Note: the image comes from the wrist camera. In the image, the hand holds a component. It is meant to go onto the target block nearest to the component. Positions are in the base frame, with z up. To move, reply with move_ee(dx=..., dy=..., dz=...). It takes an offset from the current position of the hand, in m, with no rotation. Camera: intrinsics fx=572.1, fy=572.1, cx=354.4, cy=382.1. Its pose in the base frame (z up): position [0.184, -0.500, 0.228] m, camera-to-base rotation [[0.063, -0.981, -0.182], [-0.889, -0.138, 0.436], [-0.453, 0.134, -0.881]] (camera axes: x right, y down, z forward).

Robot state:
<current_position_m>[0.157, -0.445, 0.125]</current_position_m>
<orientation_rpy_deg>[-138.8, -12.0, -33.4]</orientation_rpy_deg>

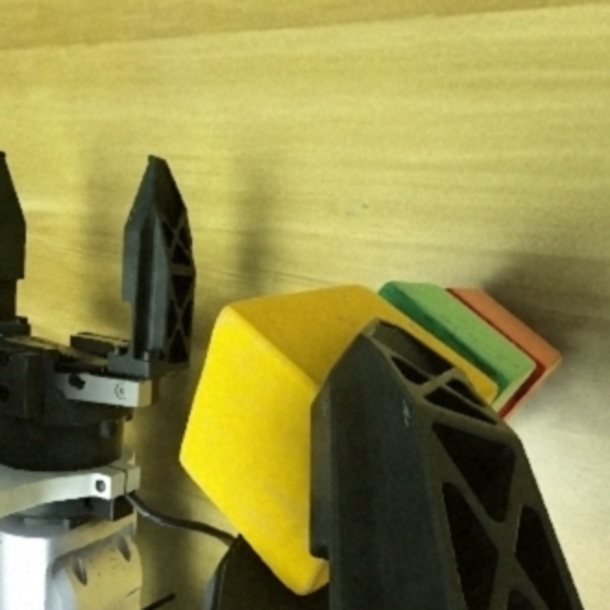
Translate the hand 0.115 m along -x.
move_ee(dx=-0.115, dy=0.000, dz=0.000)
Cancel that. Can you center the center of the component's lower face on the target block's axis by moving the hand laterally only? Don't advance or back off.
move_ee(dx=0.000, dy=0.004, dz=0.000)
